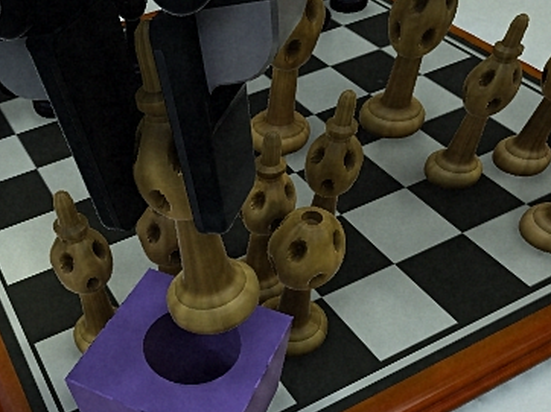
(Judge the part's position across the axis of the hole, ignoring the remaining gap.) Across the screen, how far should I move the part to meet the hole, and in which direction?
7.2 mm to the left
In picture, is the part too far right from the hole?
Yes
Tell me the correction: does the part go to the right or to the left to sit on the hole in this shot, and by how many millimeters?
To the left, 7.2 millimeters
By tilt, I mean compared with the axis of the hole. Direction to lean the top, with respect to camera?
Toward the camera.
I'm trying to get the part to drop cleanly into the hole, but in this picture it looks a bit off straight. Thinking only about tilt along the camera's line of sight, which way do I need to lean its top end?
Toward the camera
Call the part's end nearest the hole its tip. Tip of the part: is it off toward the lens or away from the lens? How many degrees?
Toward the lens, 3.6°
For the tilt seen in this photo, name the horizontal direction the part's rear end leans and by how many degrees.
Left, 10.3°
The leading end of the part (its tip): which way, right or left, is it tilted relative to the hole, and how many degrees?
Right, 10.3°
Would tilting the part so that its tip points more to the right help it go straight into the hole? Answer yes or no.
no
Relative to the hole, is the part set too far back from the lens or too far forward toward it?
Too far back from the lens, 7.6 mm.
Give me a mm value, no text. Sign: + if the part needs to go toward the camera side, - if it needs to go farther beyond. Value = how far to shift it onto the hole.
7.6
